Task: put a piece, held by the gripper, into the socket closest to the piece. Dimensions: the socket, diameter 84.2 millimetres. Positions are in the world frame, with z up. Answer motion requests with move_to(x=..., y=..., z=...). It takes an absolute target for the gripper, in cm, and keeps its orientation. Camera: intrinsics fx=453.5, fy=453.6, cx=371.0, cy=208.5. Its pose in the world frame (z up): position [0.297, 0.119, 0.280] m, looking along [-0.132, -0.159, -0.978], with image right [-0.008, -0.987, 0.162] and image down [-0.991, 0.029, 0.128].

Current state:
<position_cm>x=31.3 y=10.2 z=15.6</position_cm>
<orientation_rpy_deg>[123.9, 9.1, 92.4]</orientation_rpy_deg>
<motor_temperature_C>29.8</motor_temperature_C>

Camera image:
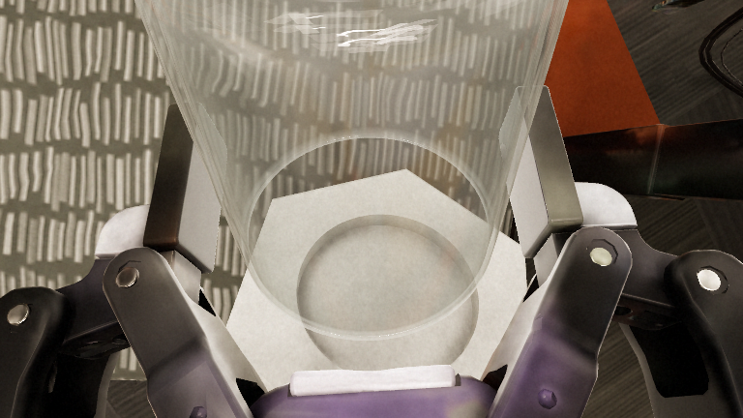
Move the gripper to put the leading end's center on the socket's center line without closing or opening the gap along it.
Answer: move_to(x=31.9, y=8.4, z=15.1)
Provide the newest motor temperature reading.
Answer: 29.8 C
